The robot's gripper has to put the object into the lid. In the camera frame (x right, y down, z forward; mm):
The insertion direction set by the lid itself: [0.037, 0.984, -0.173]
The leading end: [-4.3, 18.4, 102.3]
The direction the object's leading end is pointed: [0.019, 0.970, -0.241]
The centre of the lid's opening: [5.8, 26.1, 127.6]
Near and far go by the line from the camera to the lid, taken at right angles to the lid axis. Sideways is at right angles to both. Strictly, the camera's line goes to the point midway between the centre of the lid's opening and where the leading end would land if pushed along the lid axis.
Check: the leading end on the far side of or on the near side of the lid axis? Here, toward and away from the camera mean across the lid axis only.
Near side
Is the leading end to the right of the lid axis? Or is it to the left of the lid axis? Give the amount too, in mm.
9.8 mm left
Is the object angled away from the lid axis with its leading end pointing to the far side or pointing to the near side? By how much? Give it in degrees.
4° to the near side
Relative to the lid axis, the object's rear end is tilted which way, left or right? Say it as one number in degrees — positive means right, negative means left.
1
